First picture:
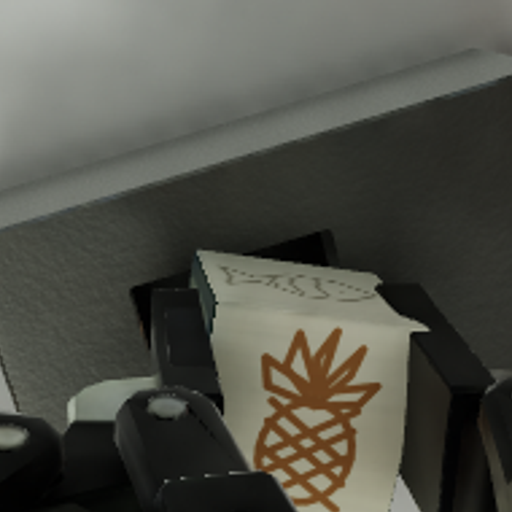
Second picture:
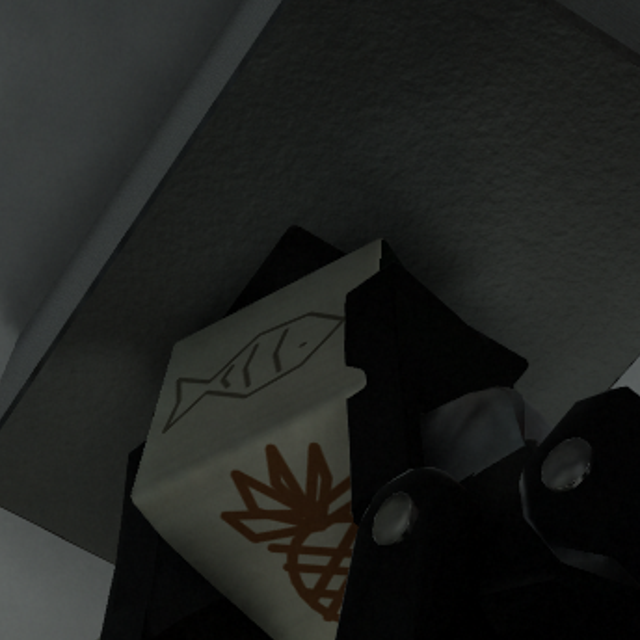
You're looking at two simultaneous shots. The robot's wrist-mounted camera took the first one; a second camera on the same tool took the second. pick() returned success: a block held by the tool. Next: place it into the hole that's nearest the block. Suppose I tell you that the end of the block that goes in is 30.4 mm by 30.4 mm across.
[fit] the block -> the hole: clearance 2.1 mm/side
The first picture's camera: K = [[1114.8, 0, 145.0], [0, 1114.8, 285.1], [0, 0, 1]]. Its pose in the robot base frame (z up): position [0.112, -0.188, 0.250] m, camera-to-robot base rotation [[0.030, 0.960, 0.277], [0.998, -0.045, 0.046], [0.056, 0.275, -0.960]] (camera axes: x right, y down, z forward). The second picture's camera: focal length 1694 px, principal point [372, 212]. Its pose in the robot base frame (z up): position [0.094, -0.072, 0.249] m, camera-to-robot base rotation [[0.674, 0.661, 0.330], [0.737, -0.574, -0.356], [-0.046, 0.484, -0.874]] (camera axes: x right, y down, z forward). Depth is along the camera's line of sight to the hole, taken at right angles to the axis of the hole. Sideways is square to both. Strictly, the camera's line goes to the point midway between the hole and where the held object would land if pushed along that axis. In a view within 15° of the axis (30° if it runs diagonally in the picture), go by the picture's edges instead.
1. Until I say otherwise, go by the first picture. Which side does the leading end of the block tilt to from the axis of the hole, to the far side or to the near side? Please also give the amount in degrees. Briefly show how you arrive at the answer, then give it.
If it were straight, the block would be seen about 21° from end-on
It's seen about 21° from end-on
Its rear end leans 21 - 21 = 0°
=> 0°
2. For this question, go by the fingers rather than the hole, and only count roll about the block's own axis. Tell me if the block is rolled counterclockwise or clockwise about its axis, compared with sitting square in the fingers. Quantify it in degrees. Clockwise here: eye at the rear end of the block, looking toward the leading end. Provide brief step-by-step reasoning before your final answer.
Across its leading end, its midline runs from [178, 337] to [358, 360]
Square in the fingers, that would run from [177, 349] to [359, 348]
So it's rolled about 8° clockwise
=> 8° clockwise
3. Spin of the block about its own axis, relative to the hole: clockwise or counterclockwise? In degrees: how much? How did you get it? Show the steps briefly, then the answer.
Across its leading end, its midline runs from [178, 337] to [358, 360]
Matched to the hole, that would run from [181, 374] to [357, 322]
So it's rolled about 25° clockwise
=> 25° clockwise
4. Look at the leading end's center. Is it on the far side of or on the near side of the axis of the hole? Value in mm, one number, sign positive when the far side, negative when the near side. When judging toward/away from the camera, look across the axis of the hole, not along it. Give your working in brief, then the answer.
The first picture: leading end at [269, 348], hole at [255, 354]
The second picture: leading end at [342, 381], hole at [337, 391]
Let g be the gap along the axis, d the offset away from the first picture's camera, and s the offset to the right in the first picture
s ≈ 2.4 mm
In the first picture it looks 0.1 mm out along the axis: 0.37 g + 0.93 d - 0.02 s = 0.1
In the second picture it looks -1.3 mm out along the axis: 0.58 g + 0.25 d - 0.78 s = -1.3
Solving: g = 1.1 mm, d = -0.3 mm
=> -0.3
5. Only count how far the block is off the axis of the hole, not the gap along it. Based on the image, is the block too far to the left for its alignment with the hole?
No
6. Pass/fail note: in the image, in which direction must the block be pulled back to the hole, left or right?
Left
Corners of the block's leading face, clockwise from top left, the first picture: [193, 247], [376, 273], [340, 444], [164, 422]
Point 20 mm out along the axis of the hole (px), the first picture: [275, 398]
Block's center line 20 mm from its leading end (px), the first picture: [291, 391]
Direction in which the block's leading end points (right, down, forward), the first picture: [-0.06, -0.26, 0.96]
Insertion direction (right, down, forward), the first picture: [-0.06, -0.28, 0.96]
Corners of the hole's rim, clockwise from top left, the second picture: [292, 222], [533, 362], [378, 543], [148, 420]
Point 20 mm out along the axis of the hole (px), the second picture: [326, 493]
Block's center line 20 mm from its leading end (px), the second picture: [329, 481]
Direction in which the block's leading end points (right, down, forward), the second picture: [0.06, -0.47, 0.88]
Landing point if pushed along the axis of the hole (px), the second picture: [343, 376]
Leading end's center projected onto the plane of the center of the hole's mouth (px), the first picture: [268, 346]
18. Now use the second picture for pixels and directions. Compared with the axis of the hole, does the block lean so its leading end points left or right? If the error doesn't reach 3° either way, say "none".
none
